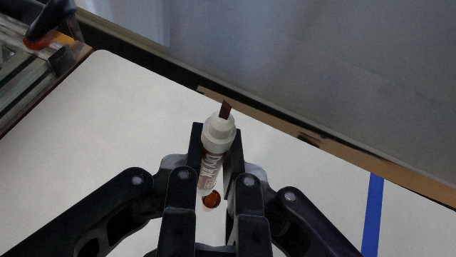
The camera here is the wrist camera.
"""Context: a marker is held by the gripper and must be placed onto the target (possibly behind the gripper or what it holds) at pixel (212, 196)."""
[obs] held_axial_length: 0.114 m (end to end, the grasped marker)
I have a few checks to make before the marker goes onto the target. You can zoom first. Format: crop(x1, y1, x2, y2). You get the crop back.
crop(150, 157, 250, 257)
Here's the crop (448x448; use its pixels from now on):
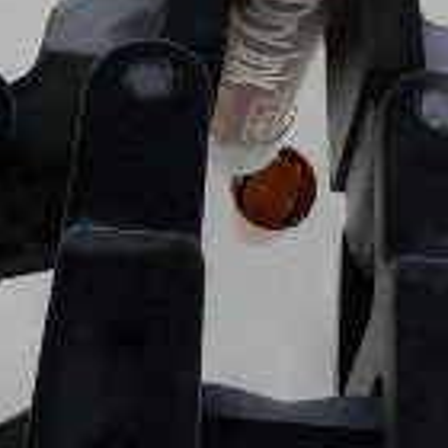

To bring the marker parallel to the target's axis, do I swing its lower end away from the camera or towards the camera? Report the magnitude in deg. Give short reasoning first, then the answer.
If it were straight, the marker would be seen about 19° from end-on
It's seen about 18° from end-on
Its upper end leans 19 - 18 = 1° towards the camera, so its lower end points away from the camera
Answer: Towards, 1 deg

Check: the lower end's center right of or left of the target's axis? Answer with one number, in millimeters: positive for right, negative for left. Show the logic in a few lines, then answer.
Lower end at (235,126), target at (277,178)
Gap along the axis ≈ 32.7 mm
Pushed straight on, it lands at (218,177)
Its miss has a component of 55.6 px left
Scale that way ≈ 4.97 px/mm
Offset = 55.6 / 4.97 = 11.2 mm
Answer: -11.2

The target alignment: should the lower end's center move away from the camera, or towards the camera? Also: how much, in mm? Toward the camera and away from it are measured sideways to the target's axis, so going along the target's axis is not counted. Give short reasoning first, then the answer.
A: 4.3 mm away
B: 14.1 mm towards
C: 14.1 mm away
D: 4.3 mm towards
Lower end at (235,126), target at (277,178)
Gap along the axis ≈ 32.7 mm
Pushed straight on, it lands at (218,177)
Its miss has a component of 21.4 px towards the camera
Scale that way ≈ 4.93 px/mm
Offset = 21.4 / 4.93 = 4.3 mm
Answer: A
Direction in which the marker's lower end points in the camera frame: [-0.18, 0.49, 0.86]
